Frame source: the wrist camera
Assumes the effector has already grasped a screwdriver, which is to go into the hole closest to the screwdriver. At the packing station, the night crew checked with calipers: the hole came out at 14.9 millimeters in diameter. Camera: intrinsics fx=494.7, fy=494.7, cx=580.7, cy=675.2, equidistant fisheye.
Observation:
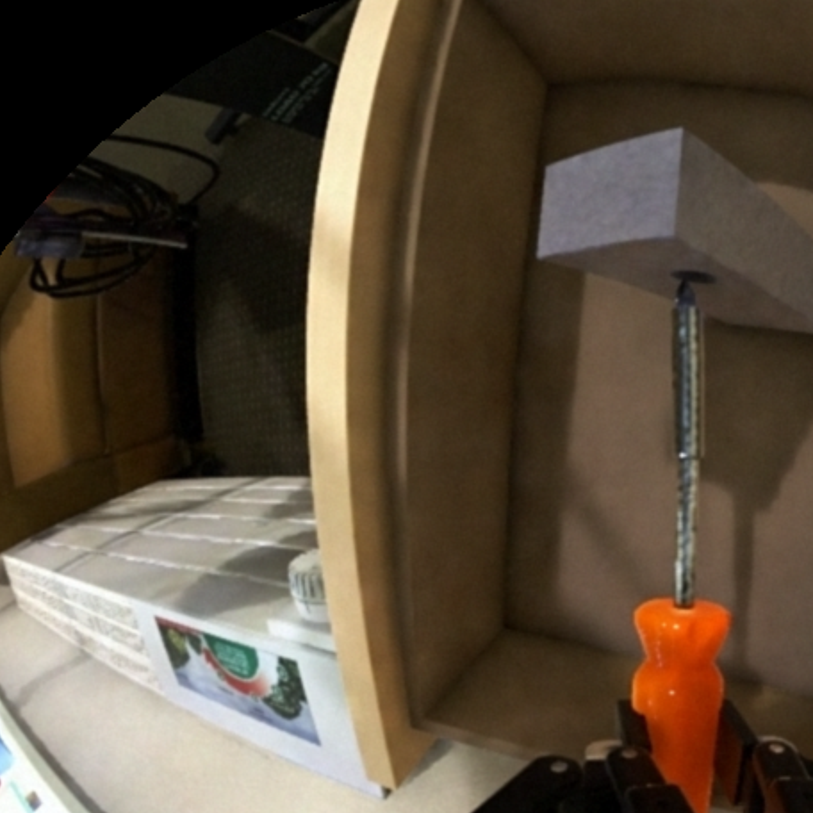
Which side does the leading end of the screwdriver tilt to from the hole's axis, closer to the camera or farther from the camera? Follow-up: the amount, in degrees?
farther, 10 degrees
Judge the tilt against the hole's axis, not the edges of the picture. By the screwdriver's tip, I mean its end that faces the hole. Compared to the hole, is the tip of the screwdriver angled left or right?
Left.
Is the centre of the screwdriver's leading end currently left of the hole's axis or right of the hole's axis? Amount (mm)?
left, 3 mm
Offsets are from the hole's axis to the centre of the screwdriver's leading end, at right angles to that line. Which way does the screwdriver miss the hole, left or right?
left
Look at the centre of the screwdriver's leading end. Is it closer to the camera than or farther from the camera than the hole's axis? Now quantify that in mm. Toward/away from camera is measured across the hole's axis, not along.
Hard to tell from this view: probably between 3 mm closer and 8 mm farther. A closer look or another angle would help.
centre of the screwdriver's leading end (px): (685, 279)
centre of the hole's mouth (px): (695, 277)
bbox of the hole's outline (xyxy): [670, 270, 720, 283]
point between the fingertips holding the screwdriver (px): (672, 722)
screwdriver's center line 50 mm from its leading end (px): (688, 431)
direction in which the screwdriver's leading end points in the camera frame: [-0.01, -0.93, -0.37]
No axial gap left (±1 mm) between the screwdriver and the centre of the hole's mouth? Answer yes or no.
yes
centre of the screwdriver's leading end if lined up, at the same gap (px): (695, 278)
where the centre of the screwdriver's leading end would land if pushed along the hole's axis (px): (685, 278)
